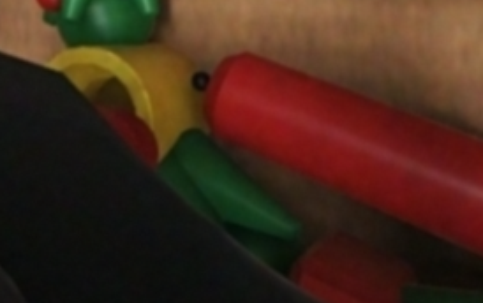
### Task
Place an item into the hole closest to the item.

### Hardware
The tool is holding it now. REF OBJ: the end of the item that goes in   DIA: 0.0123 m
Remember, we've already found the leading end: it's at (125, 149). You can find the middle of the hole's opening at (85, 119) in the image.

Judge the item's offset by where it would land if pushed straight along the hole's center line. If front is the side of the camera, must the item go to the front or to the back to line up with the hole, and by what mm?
To the back, 10.7 mm.

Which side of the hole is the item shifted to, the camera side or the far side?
The camera side, 10.7 mm.

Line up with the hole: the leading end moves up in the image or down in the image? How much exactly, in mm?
up, 5.9 mm

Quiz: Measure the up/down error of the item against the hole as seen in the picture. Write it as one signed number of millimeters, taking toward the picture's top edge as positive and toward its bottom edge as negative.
-5.9 mm

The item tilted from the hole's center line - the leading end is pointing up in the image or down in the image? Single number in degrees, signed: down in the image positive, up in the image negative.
-1

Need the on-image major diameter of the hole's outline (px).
115 px

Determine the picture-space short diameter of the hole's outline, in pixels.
96 px

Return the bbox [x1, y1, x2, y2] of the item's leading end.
[90, 108, 162, 190]

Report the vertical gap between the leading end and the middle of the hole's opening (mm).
9.2 mm

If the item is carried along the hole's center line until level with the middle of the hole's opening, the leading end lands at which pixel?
(151, 141)

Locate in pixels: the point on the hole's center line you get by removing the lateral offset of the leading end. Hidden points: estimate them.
(57, 124)
